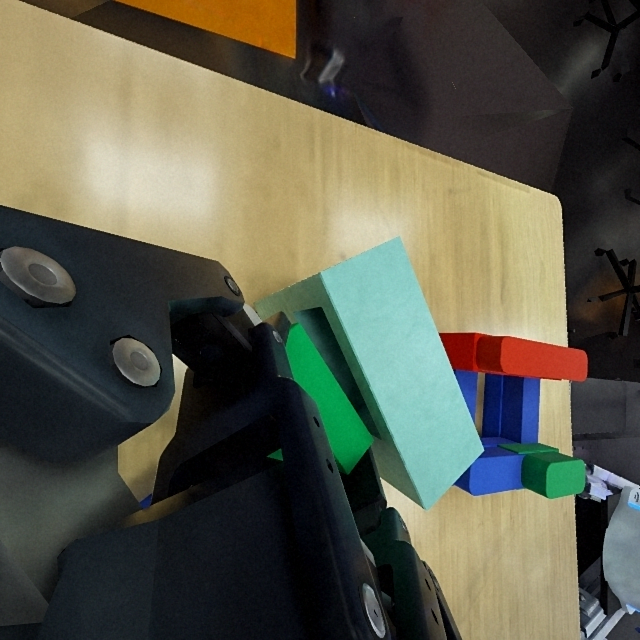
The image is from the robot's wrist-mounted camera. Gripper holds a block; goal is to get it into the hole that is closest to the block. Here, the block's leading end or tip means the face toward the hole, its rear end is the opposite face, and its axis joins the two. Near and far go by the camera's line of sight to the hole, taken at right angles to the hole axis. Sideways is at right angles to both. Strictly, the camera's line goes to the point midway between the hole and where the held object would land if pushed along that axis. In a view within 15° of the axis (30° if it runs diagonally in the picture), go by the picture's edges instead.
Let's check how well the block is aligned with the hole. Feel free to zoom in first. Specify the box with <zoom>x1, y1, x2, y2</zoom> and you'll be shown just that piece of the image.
<zoom>260, 260, 510, 510</zoom>
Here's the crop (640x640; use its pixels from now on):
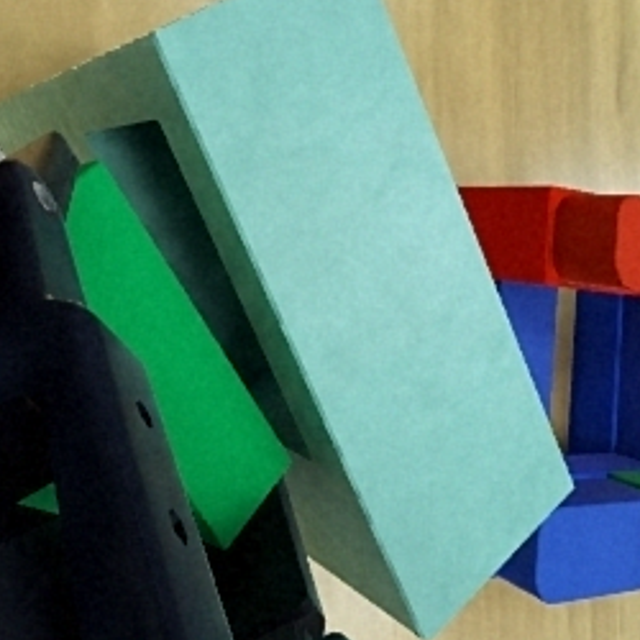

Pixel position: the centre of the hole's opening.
[190, 285]

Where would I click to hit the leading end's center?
[150, 315]

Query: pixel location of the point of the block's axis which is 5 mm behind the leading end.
[132, 333]

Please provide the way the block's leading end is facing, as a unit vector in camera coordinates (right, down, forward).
[0.66, -0.53, 0.53]

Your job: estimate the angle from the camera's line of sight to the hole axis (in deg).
69°

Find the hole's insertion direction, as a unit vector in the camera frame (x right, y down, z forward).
[0.80, -0.44, 0.40]

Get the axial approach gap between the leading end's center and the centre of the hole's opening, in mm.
10.3 mm

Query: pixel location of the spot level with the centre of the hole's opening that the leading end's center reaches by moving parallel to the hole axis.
[195, 286]

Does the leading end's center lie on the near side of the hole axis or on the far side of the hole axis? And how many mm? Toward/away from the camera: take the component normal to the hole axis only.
Near side, 1.9 mm

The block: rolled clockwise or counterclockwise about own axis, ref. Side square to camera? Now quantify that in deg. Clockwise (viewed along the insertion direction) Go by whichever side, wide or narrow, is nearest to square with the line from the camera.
Clockwise, 24°

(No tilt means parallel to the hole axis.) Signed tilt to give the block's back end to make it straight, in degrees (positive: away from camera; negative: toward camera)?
+7°
